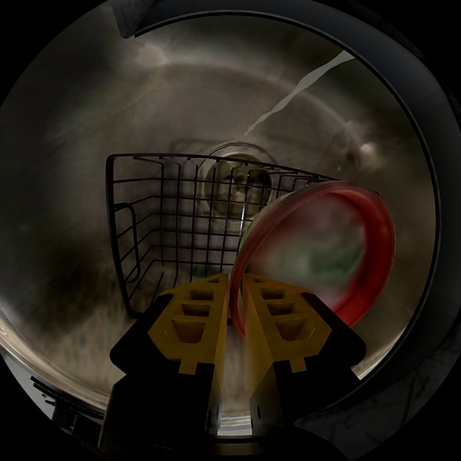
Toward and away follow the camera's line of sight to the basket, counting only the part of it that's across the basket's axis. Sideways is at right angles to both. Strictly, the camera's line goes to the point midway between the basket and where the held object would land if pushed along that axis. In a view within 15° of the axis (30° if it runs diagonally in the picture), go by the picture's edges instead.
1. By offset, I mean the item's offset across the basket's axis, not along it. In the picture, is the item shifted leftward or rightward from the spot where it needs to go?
It's shifted rightward.

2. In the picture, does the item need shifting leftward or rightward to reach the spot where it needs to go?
It needs shifting leftward.

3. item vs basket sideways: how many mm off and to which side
31.5 mm, right

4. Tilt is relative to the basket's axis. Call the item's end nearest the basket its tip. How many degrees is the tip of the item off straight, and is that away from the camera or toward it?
4.5°, away from the camera

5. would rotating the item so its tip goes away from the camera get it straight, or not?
no

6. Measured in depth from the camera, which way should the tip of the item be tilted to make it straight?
Toward the camera
